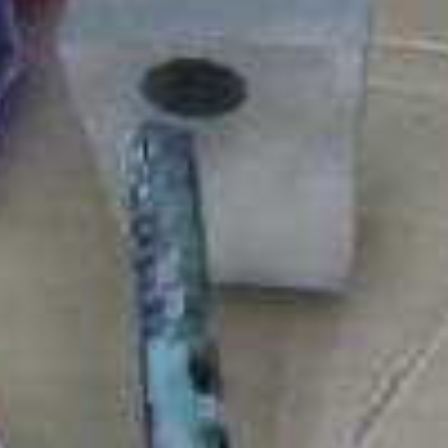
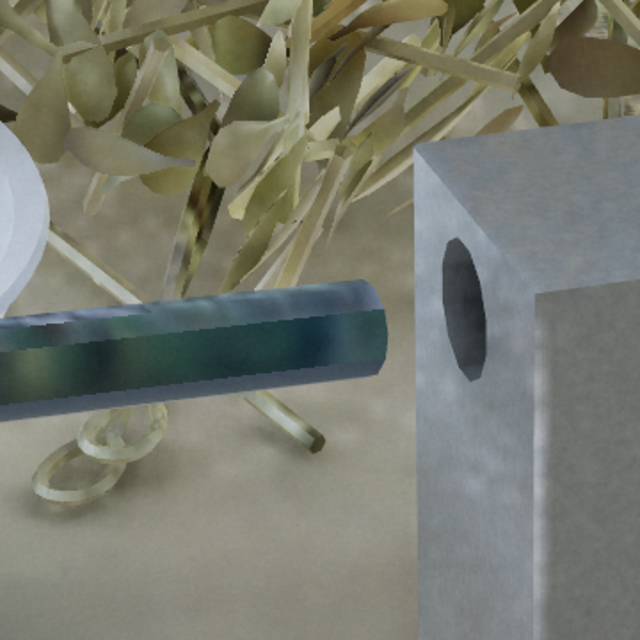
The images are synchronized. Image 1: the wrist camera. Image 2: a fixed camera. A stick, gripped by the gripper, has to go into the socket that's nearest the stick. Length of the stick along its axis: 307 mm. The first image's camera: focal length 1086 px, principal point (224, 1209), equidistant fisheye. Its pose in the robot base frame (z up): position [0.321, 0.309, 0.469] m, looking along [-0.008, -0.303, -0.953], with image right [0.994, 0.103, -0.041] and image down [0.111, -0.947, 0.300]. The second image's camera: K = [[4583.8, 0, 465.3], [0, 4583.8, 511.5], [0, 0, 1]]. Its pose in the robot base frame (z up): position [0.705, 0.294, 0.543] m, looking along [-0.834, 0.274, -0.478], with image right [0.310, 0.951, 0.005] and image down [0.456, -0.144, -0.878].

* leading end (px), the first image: (158, 143)
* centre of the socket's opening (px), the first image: (194, 89)
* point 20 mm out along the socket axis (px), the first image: (177, 186)
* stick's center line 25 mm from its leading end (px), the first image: (170, 261)
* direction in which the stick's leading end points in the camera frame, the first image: [-0.08, -0.98, -0.18]
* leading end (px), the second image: (364, 328)
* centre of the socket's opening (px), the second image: (463, 309)
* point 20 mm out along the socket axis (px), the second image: (278, 335)
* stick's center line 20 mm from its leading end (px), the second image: (192, 348)
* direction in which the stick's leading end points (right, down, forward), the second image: [0.87, -0.12, 0.48]
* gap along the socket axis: 10 mm
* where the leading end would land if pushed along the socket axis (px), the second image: (451, 316)
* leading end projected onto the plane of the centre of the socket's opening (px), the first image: (166, 99)
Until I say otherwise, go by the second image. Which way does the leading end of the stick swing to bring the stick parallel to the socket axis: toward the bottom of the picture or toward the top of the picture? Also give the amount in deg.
1° up
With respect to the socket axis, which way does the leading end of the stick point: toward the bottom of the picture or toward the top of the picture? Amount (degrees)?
1° down
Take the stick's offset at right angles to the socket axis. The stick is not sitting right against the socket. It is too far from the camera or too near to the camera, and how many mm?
Too far from the camera, by 5 mm.
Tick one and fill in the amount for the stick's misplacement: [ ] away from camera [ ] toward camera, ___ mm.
Away from camera, 5 mm
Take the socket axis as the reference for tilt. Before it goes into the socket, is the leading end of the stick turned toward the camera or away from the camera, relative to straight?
away
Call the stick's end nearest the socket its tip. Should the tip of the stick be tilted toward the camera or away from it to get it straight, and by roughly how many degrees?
Toward the camera, 13°
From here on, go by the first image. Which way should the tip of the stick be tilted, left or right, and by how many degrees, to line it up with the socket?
Right, 10 degrees
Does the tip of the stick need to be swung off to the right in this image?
Yes.
